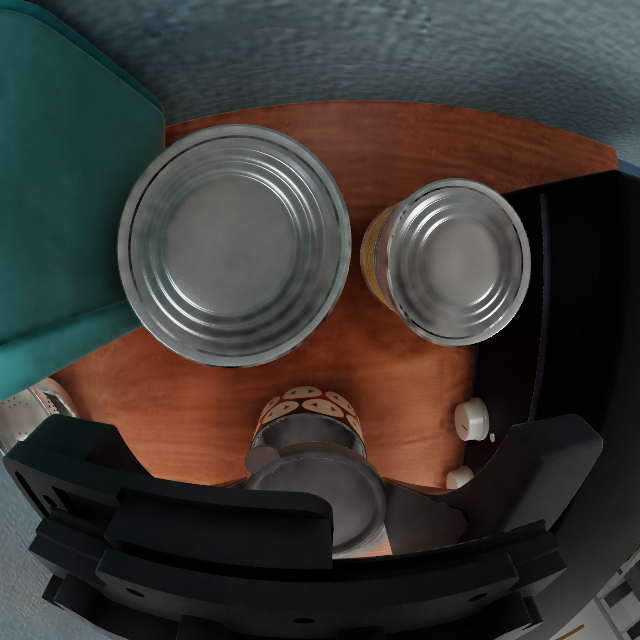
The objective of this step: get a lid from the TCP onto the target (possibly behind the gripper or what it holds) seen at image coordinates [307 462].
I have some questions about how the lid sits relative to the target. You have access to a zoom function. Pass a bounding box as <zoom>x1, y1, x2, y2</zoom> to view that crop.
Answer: <zoom>160, 330, 430, 600</zoom>
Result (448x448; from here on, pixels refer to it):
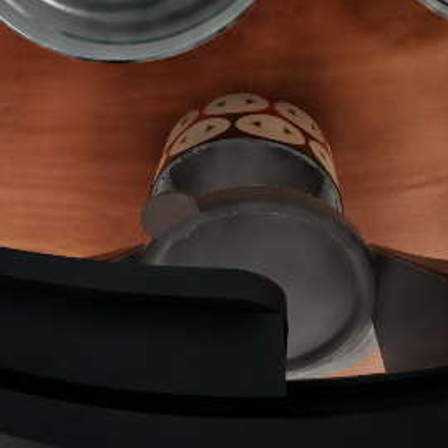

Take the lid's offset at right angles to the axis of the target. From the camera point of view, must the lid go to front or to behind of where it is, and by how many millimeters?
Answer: To front, 4.9 mm

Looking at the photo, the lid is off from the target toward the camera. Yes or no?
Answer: No

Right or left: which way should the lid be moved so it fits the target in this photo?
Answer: left

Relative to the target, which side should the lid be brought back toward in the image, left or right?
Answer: Left

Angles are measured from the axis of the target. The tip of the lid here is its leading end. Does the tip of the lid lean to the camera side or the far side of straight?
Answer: It leans to the far side, by 9°.
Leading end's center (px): x=256, y=283
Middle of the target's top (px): x=245, y=219
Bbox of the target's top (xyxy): [148, 136, 343, 285]
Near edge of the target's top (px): x=246, y=136
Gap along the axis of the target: 24.4 mm
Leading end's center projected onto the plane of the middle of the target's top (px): x=257, y=231
